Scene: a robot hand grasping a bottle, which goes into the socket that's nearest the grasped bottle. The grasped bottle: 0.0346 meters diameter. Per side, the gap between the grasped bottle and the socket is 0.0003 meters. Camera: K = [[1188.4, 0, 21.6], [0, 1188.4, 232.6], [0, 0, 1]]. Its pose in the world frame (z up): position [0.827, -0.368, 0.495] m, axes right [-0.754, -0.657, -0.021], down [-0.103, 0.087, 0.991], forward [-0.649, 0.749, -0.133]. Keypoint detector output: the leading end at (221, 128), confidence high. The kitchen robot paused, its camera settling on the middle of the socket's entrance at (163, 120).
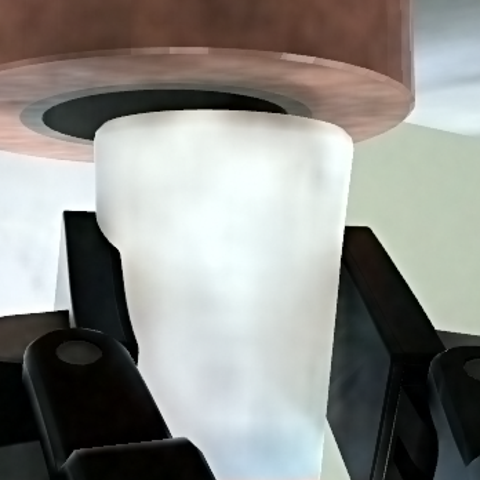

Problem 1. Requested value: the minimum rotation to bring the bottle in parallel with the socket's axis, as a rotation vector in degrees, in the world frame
[4, 1, 0]
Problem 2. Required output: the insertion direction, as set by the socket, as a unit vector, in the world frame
[0.00, 0.00, -1.00]
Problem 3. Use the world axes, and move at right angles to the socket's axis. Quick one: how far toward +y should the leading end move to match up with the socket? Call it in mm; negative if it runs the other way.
+12
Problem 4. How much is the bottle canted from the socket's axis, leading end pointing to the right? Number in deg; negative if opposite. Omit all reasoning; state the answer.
+2
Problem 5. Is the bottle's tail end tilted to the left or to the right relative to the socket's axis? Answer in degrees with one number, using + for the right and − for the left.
-2
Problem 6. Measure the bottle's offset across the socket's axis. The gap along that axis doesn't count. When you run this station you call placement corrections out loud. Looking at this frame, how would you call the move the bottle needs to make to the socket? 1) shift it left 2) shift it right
1
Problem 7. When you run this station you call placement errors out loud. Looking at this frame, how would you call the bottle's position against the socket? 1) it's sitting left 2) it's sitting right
2
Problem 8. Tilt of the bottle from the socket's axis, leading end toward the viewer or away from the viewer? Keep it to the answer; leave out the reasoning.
toward
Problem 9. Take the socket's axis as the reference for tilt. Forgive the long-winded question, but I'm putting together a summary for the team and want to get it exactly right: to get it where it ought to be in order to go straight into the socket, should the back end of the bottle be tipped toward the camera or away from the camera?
Toward
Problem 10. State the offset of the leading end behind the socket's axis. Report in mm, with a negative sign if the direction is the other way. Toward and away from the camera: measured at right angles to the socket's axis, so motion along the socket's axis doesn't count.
-9
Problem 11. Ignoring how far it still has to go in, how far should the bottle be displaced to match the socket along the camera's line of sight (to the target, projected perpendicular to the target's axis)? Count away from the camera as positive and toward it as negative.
+9 mm
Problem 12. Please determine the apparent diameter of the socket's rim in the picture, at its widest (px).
246 px
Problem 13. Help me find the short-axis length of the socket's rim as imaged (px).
56 px
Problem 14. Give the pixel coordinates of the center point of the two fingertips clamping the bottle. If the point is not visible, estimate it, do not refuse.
(202, 279)
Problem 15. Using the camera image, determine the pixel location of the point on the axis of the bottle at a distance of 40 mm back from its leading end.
(209, 425)
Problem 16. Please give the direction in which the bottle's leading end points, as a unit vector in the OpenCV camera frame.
[0.05, -1.00, 0.06]
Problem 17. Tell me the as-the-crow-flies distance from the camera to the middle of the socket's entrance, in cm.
17.4 cm
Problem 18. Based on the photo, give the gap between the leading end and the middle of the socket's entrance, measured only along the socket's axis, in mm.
3 mm
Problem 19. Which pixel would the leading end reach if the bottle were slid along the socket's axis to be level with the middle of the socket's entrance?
(221, 104)
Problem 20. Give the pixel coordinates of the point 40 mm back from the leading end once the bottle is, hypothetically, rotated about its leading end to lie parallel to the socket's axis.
(222, 427)
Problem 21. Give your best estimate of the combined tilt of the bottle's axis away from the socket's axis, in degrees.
5 degrees
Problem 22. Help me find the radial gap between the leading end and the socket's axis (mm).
12 mm
